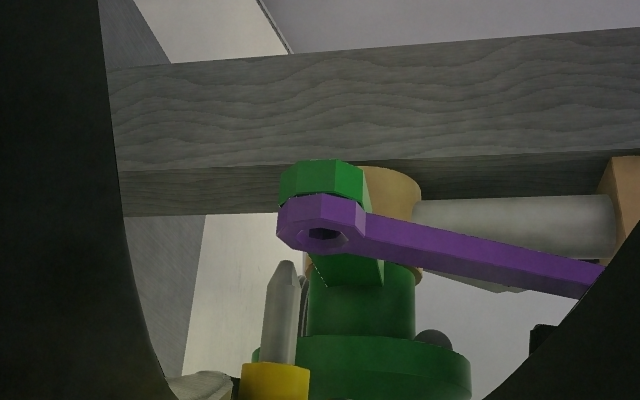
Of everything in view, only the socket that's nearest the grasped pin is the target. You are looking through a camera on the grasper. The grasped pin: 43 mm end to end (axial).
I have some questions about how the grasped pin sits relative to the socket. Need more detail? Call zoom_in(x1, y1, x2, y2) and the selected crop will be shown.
zoom_in(180, 150, 430, 400)
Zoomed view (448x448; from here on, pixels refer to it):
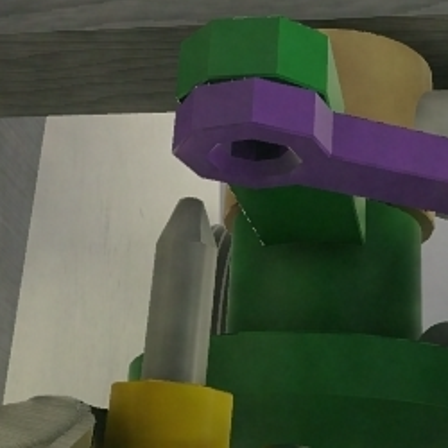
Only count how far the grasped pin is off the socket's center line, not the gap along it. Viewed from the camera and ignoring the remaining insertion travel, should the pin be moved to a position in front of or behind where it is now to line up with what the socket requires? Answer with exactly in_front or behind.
in_front
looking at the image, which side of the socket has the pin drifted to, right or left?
left
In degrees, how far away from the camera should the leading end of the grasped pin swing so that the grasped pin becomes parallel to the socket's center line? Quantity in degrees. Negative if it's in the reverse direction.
1
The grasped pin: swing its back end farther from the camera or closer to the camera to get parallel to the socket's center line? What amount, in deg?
1° closer
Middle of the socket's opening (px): (253, 158)
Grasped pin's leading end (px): (191, 199)
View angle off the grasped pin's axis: 71°
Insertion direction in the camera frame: [0.06, -0.90, 0.44]
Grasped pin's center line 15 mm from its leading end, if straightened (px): (180, 326)
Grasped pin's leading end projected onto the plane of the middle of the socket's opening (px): (195, 160)
